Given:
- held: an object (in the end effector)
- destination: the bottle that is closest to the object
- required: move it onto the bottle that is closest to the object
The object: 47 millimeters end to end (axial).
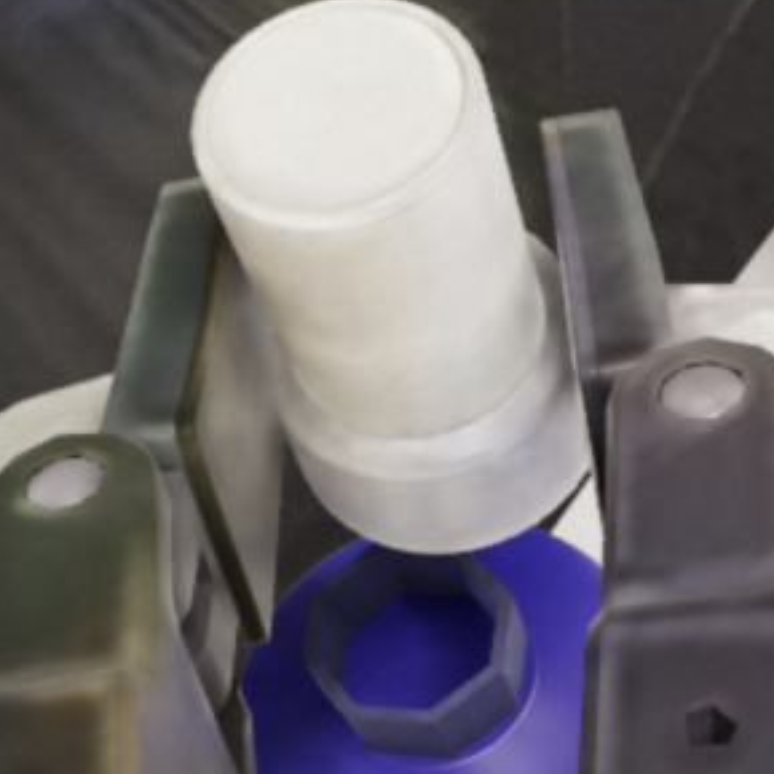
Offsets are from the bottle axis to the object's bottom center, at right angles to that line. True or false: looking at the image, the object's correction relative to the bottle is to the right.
False

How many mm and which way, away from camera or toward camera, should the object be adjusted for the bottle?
3.5 mm toward the camera.

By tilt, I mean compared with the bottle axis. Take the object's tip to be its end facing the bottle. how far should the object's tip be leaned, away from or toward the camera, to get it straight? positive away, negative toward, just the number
-3°
